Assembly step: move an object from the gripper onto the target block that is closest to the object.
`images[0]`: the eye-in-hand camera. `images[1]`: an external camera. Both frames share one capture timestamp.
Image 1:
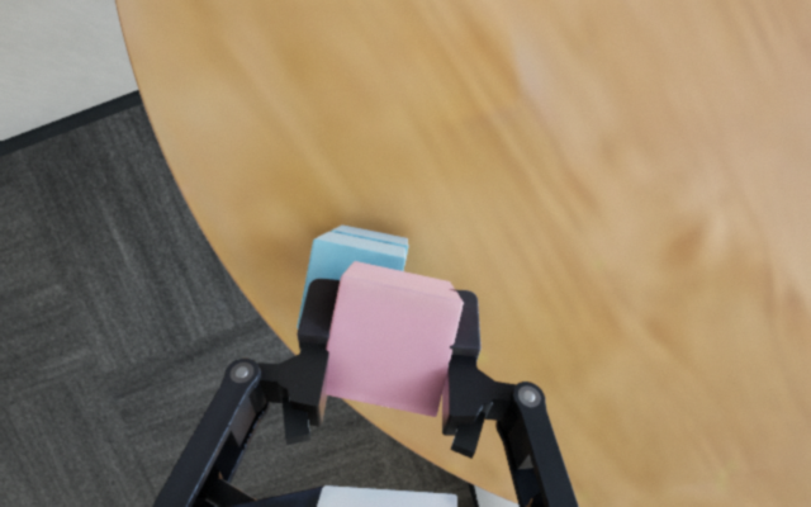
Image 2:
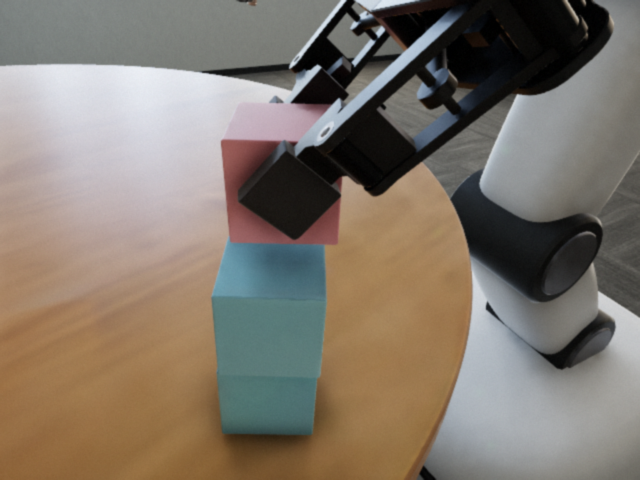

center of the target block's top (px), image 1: (350, 294)
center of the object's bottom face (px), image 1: (392, 318)
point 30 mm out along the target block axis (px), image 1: (337, 318)
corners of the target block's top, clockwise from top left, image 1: (312, 238), (406, 257), (387, 348), (295, 329)
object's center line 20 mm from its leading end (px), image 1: (390, 336)
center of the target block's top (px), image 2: (273, 264)
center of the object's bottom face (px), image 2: (286, 216)
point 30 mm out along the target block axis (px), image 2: (273, 168)
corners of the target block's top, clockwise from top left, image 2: (227, 233), (325, 237), (327, 301), (209, 297)
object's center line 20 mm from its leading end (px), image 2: (286, 155)
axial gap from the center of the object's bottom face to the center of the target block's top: 7.5 mm
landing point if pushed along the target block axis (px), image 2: (286, 237)
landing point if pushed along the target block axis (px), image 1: (392, 312)
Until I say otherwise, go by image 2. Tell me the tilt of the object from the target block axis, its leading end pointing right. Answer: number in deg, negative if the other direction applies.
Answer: +2
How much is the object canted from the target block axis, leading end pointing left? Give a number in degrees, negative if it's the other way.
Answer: -2
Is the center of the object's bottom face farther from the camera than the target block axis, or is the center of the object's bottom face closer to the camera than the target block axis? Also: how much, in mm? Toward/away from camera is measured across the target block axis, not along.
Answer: 14.2 mm farther
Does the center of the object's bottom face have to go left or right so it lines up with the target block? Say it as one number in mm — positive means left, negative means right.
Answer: +3.8
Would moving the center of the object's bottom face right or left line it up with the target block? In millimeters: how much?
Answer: 3.8 mm left
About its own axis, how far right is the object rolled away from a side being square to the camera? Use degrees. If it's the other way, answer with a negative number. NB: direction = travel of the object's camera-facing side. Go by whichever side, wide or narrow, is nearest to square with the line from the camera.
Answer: -3
